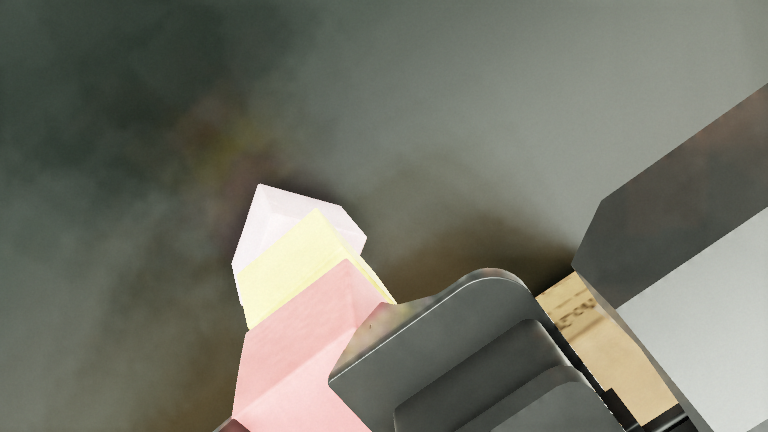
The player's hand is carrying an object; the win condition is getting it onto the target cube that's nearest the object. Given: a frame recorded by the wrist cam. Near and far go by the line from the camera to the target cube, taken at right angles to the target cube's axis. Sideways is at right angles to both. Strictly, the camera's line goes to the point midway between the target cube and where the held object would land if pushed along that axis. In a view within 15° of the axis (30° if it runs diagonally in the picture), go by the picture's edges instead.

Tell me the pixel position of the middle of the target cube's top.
[332, 324]
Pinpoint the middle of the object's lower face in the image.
[337, 337]
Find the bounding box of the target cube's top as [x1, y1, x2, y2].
[245, 245, 410, 396]
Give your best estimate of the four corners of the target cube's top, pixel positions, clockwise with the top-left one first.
[245, 328], [343, 245], [410, 321], [322, 396]
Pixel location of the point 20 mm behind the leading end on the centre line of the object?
[341, 382]
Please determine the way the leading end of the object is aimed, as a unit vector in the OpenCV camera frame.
[-0.12, -0.36, 0.92]
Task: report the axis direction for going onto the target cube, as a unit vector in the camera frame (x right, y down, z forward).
[-0.32, -0.33, 0.89]
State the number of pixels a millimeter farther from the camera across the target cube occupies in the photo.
2.9
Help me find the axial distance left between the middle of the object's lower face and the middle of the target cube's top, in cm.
0.7
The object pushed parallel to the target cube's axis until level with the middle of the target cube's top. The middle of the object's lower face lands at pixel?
[331, 324]
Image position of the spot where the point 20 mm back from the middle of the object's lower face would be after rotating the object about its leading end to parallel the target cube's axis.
[358, 378]
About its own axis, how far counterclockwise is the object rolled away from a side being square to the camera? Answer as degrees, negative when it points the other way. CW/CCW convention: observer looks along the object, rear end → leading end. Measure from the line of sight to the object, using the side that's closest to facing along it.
35
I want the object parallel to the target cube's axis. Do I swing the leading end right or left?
Left
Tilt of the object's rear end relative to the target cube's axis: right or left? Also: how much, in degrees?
11° left
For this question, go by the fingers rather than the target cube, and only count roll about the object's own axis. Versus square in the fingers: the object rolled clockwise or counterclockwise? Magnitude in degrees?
1° counterclockwise
